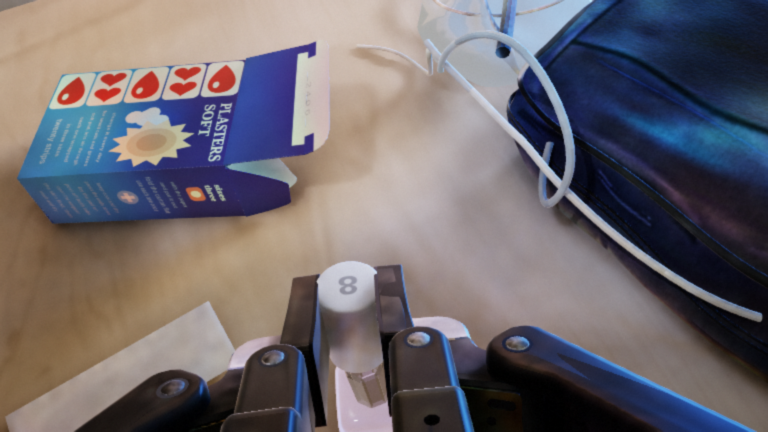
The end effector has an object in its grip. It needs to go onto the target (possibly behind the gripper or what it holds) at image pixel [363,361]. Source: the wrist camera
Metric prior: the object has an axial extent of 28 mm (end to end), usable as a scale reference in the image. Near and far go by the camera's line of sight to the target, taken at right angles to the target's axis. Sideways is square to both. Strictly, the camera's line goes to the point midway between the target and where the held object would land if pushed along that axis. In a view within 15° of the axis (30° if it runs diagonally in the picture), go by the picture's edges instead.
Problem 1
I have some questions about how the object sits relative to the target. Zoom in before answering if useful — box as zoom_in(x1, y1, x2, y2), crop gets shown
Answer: zoom_in(250, 240, 440, 430)
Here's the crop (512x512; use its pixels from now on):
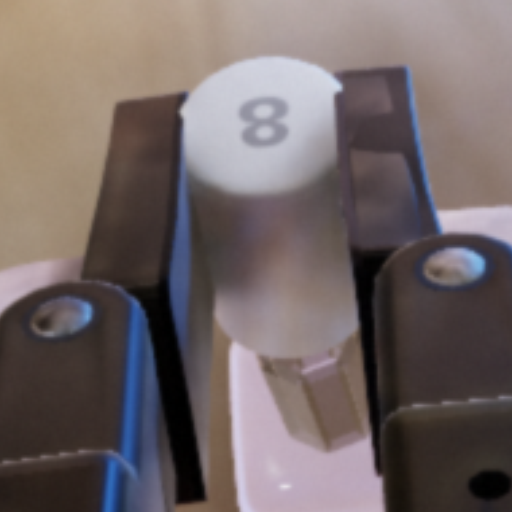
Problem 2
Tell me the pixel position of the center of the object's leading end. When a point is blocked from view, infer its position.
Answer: (293, 285)
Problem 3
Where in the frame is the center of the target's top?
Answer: (305, 328)
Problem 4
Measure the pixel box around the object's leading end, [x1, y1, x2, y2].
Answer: [210, 217, 376, 359]
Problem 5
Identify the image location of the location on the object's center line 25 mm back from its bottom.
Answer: (266, 138)
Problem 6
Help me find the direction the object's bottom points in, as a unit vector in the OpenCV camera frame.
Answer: [0.07, 0.71, 0.70]
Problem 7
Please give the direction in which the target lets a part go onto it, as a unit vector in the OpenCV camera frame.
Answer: [0.11, 0.56, 0.82]
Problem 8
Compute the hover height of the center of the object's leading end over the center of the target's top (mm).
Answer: 15.8 mm
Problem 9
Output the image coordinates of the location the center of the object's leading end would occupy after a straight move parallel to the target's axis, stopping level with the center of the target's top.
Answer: (313, 340)
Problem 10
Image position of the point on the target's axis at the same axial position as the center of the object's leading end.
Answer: (285, 273)
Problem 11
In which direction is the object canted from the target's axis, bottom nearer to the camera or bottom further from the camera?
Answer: nearer
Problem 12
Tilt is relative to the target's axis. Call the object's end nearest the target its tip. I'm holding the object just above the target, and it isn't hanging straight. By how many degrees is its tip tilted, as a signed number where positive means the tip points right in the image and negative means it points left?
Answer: -6°
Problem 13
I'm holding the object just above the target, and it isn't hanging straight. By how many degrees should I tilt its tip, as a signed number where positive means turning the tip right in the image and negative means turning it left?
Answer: 6°
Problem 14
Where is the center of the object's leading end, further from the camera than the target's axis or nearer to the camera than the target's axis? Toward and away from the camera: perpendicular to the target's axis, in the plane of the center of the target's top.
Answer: nearer
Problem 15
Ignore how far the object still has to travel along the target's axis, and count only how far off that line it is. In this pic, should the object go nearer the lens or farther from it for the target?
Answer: Farther
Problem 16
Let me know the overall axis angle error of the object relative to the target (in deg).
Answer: 11°
